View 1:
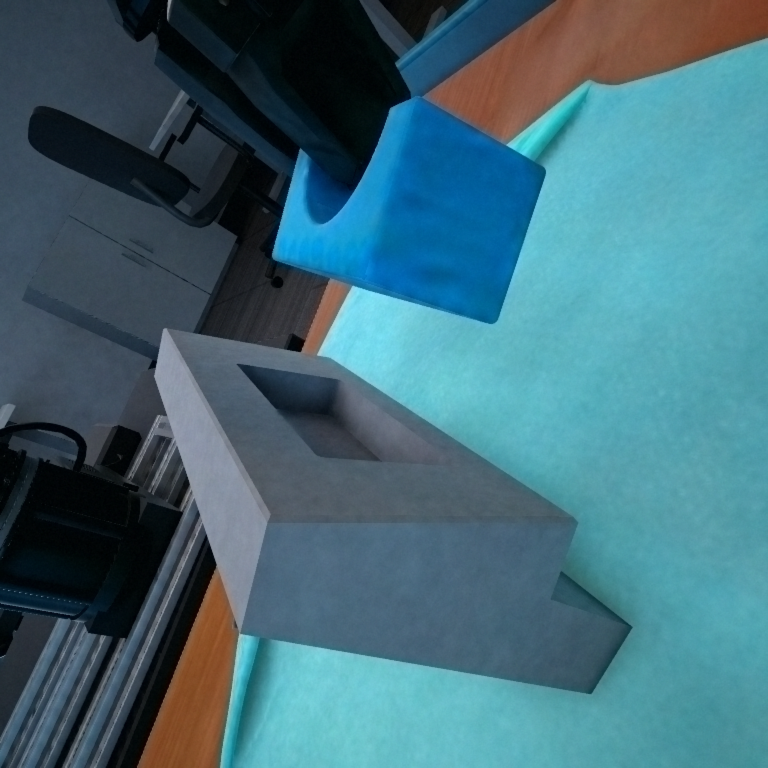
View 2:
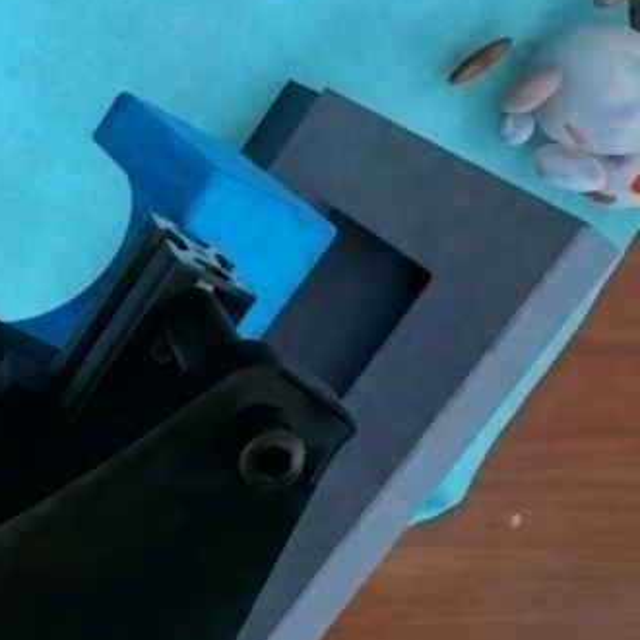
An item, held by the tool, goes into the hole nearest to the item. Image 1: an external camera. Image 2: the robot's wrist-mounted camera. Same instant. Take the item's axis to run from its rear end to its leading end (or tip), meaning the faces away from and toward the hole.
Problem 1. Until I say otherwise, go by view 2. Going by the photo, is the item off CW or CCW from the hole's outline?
It's off 2° CW.
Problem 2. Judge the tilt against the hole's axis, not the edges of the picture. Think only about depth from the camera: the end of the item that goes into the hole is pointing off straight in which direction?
Toward the camera
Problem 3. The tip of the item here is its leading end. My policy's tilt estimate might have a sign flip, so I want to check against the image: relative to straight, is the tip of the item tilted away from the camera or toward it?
The tip is tilted toward the camera.
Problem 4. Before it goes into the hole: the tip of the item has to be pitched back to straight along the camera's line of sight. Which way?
Away from the lens
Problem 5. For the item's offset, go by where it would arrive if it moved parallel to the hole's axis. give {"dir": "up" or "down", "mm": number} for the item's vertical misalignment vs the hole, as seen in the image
{"dir": "up", "mm": 0.7}
